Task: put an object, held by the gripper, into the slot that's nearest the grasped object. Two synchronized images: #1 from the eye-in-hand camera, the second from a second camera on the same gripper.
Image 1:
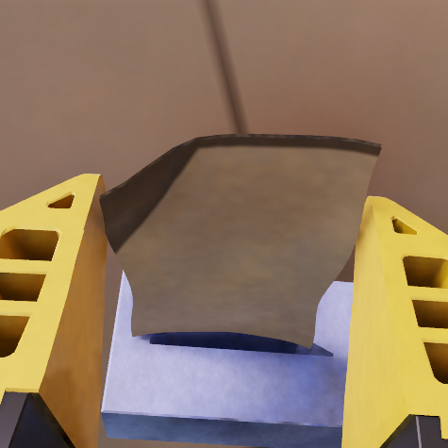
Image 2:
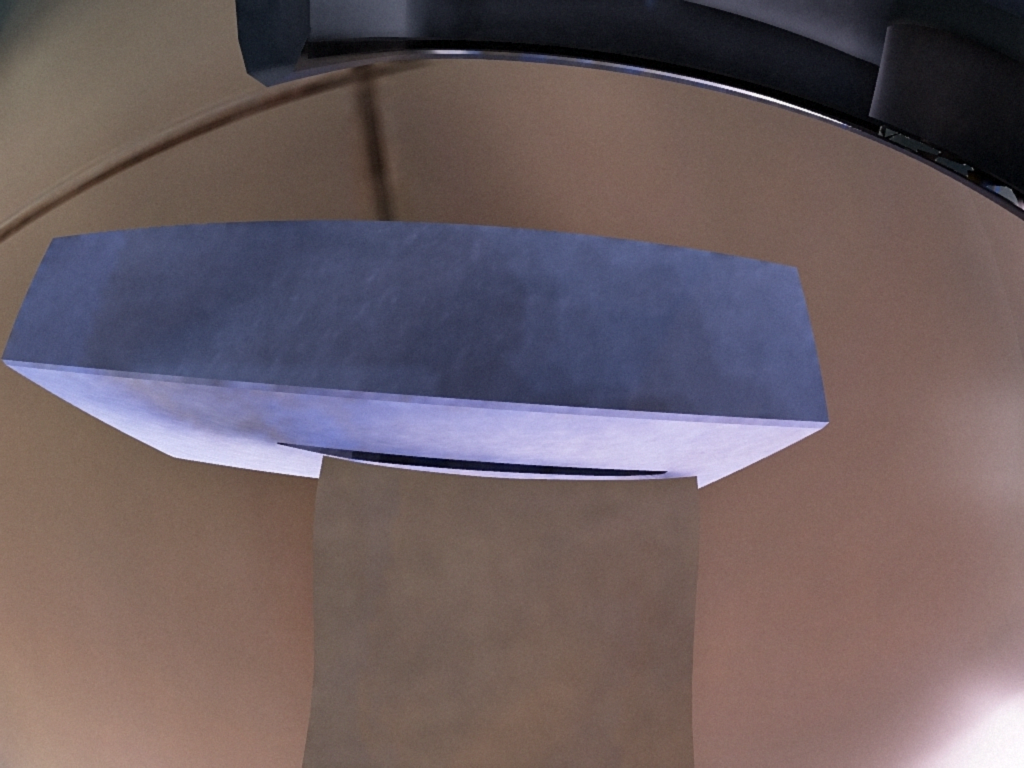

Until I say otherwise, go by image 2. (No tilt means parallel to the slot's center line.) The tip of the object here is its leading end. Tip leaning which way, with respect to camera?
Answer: Away from the camera.

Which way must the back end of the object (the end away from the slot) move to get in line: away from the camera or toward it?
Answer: Away from the camera

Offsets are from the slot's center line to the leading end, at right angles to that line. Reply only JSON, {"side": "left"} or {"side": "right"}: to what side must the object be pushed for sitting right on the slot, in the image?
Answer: {"side": "left"}

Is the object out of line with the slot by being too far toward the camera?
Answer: No
